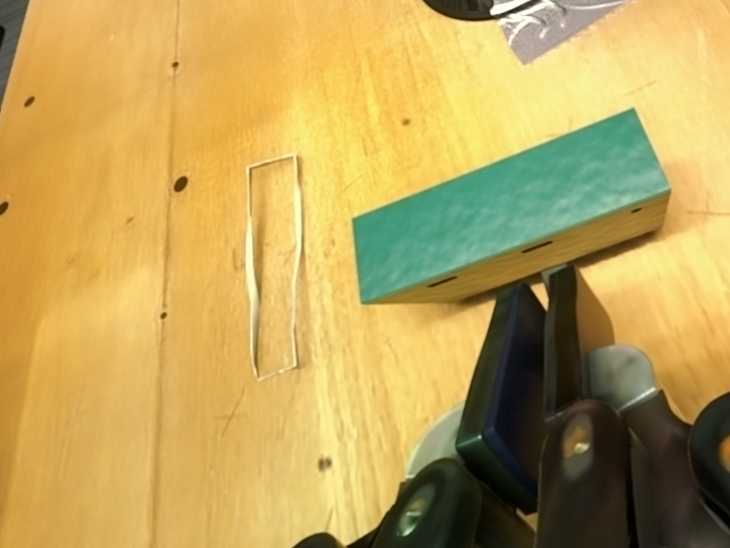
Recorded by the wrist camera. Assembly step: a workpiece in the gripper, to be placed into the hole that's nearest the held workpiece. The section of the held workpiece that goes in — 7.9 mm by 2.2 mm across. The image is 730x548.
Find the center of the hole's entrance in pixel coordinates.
(537, 247)
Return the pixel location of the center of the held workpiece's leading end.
(553, 265)
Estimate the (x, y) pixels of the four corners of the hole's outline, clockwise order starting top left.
(520, 251), (550, 240), (553, 242), (524, 253)
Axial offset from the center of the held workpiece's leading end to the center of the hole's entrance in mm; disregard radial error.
7.1 mm
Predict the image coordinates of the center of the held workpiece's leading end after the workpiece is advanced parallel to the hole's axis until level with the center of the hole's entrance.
(546, 241)
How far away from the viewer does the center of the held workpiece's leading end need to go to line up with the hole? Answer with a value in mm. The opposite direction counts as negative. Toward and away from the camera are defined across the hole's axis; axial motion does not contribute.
3.7
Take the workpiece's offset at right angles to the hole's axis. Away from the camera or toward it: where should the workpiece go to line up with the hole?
Away from it
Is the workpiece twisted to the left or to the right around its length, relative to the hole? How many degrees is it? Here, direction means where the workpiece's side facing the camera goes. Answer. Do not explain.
5° right
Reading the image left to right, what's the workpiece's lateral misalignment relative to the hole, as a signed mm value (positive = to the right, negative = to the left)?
+3.0 mm
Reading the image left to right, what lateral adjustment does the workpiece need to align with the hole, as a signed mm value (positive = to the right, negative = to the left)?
-3.0 mm
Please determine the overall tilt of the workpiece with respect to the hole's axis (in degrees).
2
